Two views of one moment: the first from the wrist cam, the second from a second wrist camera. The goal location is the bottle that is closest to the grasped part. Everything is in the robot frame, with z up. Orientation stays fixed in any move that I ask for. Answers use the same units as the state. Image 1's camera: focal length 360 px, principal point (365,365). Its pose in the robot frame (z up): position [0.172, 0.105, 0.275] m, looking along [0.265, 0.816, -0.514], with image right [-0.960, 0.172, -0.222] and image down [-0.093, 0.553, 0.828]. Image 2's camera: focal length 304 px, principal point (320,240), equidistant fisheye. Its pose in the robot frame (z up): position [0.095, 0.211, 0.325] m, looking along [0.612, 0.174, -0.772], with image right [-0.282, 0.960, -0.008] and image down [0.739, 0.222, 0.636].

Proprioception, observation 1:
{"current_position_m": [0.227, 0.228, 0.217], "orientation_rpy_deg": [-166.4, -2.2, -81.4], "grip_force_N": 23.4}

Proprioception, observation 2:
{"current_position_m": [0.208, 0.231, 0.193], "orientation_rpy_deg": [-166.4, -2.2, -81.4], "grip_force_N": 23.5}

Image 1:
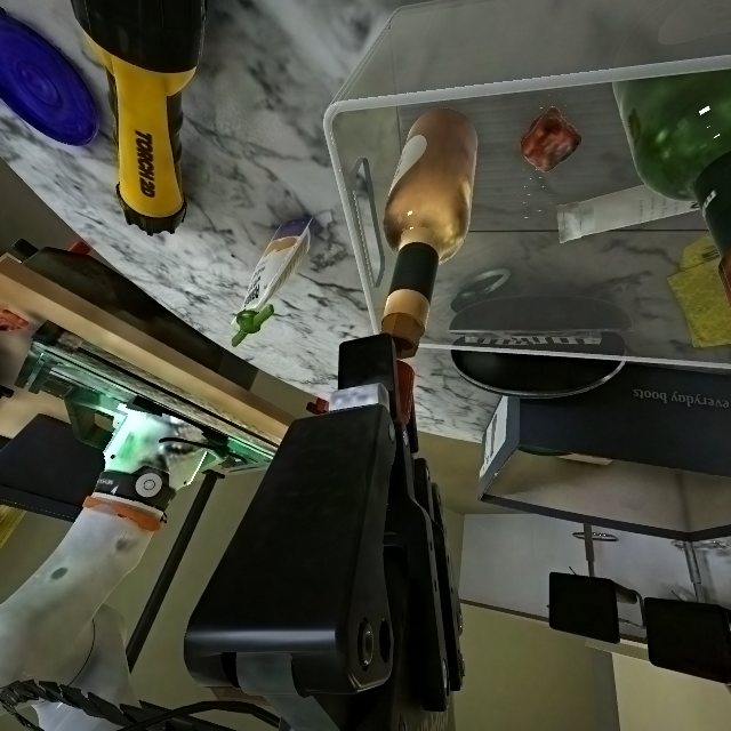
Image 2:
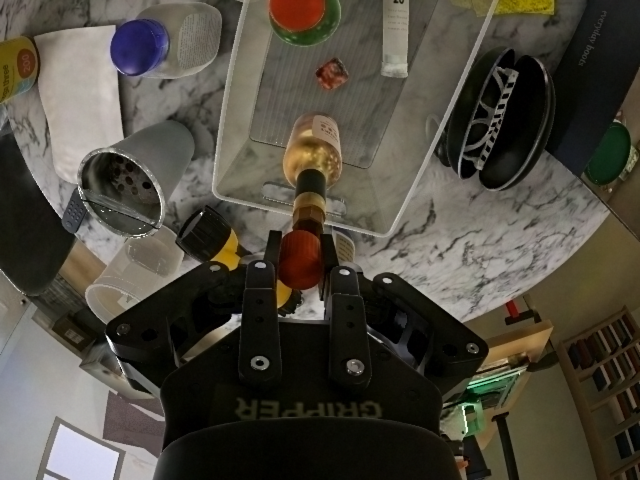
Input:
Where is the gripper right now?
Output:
[0.208, 0.231, 0.193]
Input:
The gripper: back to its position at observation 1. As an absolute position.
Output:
[0.227, 0.228, 0.217]
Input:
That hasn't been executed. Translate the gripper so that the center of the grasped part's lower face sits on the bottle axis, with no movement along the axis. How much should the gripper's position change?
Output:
[-0.001, 0.003, 0.000]
